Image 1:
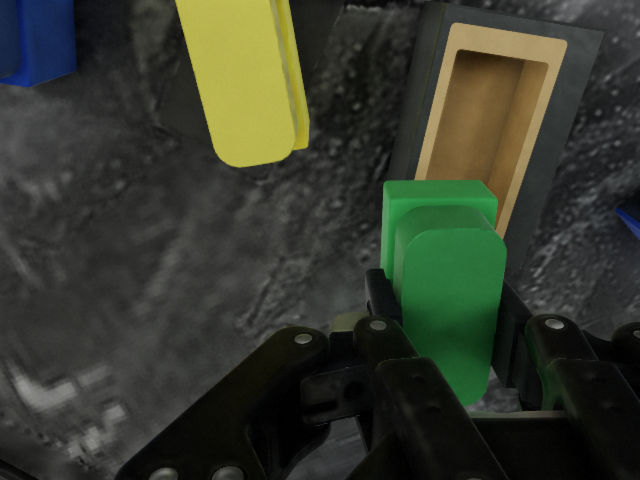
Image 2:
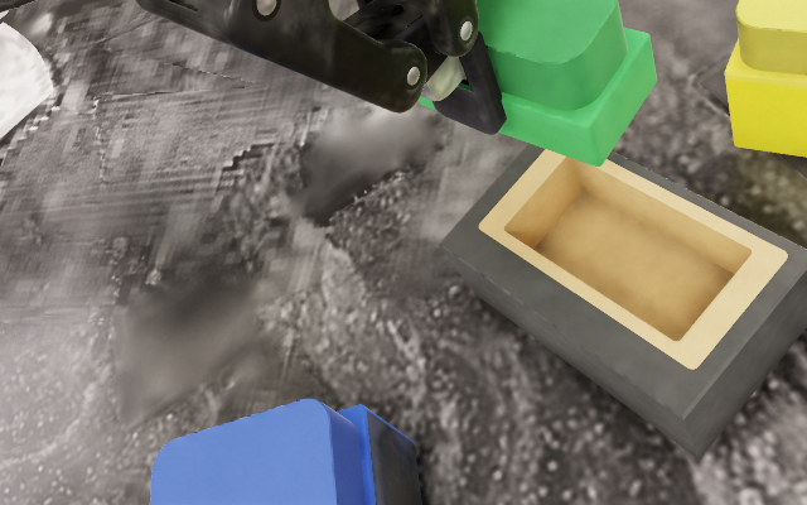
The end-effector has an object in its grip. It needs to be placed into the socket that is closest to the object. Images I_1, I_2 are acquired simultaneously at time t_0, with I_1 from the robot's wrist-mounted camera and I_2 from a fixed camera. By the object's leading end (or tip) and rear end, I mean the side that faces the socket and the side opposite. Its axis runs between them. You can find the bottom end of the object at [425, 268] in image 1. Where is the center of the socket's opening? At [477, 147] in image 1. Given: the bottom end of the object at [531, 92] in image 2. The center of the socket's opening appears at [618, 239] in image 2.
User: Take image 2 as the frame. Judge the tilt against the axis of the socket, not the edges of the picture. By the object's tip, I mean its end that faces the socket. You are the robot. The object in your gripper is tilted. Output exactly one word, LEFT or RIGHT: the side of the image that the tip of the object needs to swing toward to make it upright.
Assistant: RIGHT
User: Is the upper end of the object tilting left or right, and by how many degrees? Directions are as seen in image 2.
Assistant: Right, 1.8 degrees
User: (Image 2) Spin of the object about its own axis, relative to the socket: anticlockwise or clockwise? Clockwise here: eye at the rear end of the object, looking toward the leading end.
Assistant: anticlockwise
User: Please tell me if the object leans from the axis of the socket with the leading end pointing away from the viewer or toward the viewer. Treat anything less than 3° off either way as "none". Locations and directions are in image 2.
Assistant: none
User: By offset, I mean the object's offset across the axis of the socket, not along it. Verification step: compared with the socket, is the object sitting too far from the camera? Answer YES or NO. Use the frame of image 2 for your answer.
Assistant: YES
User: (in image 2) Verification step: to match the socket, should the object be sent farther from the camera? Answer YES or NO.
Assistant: NO
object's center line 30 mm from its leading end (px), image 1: [444, 315]
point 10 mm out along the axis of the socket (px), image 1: [485, 155]
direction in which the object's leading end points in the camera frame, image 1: [0.01, -0.40, 0.92]
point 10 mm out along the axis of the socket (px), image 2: [611, 221]
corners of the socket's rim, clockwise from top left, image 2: [569, 153], [754, 251], [677, 343], [502, 229]
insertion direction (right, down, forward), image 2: [0.40, 0.47, 0.78]
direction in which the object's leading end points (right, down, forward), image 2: [0.37, 0.47, 0.80]
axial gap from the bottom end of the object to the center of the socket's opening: 27.4 mm
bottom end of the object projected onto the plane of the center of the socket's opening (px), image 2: [555, 147]
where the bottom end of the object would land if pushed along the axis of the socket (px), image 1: [412, 234]
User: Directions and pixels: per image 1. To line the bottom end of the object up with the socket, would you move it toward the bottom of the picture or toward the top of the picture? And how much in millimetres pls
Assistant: up, 34.5 mm
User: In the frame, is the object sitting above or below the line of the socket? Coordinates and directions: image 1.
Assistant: Below
